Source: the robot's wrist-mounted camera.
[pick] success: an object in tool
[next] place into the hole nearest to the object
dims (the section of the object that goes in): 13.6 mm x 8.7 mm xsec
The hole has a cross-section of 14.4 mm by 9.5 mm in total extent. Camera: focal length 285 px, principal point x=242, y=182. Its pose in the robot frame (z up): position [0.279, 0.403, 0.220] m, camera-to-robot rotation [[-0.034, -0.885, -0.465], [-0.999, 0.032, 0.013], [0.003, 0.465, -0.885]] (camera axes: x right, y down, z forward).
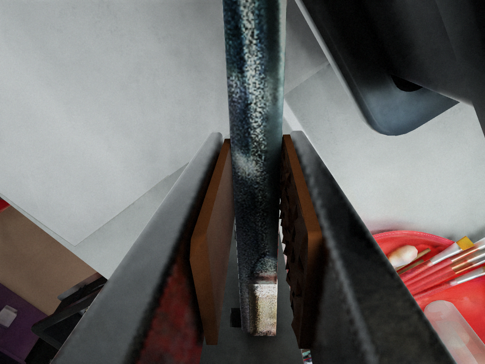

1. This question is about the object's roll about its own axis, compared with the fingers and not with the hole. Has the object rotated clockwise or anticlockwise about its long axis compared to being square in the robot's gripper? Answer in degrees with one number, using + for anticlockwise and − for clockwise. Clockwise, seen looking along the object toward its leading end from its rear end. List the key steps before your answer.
Across its leading end, its midline runs from x=243, y=327 to x=275, y=327
Square in the fingers, that would run from x=243, y=326 to x=275, y=327
So it's rolled about 1° anticlockwise
Answer: +1

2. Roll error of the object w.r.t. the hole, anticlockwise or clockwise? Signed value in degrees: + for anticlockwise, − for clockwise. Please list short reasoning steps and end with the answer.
Across its leading end, its midline runs from x=243, y=327 to x=275, y=327
Matched to the hole, that would run from x=243, y=327 to x=275, y=326
So it's rolled about 2° clockwise
Answer: -2

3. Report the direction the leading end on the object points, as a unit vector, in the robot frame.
[-1.00, 0.00, 0.01]

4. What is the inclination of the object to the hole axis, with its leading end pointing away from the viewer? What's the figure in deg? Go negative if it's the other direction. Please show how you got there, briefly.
Leading end at x=259, y=327
50 mm back along its center line: x=258, y=227
If it were straight, that would be at x=258, y=227
The difference has a component of 0.6 px away from the viewer
At about 1.86 px/mm, that's 0.6 / 1.86 = 0.3 mm
Its rear end leans asin(0.3 / 50) = 0° that way
Answer: 0

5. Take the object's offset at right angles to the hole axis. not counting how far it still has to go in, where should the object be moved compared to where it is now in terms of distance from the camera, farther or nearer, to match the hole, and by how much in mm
farther, 5.2 mm

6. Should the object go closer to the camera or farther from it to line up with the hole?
Farther

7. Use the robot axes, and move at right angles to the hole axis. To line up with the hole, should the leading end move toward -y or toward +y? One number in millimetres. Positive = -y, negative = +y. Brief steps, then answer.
Move to the right ≈ -4.9 mm, along [0.00, -1.00, 0.01]
Move away from the viewer ≈ 5.2 mm, along [0.00, -0.01, -1.00]
y: -4.9 × -1.0 + 5.2 × -0.01 = 4.8 mm
Answer: -4.8

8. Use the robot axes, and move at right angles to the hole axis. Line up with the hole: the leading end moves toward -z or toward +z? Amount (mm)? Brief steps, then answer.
Move to the right ≈ -4.9 mm, along [0.00, -1.00, 0.01]
Move away from the viewer ≈ 5.2 mm, along [0.00, -0.01, -1.00]
z: -4.9 × 0.01 + 5.2 × -1.0 = -5.2 mm
Answer: -z, 5.2 mm

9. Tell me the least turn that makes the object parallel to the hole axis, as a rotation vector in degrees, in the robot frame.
[0, 0, 0]

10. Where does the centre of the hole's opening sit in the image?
x=247, y=317

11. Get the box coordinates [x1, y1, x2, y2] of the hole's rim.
[229, 307, 264, 327]

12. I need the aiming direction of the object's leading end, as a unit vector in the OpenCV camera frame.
[0.03, 0.89, 0.46]

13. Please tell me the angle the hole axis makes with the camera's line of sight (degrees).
37°

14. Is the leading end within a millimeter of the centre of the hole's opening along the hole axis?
Yes

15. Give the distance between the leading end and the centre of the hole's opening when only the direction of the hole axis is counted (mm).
0.6 mm

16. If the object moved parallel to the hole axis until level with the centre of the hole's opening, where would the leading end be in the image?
x=259, y=328

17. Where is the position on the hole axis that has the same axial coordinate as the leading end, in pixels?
x=247, y=316

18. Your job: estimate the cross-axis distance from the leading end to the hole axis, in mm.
7.2 mm
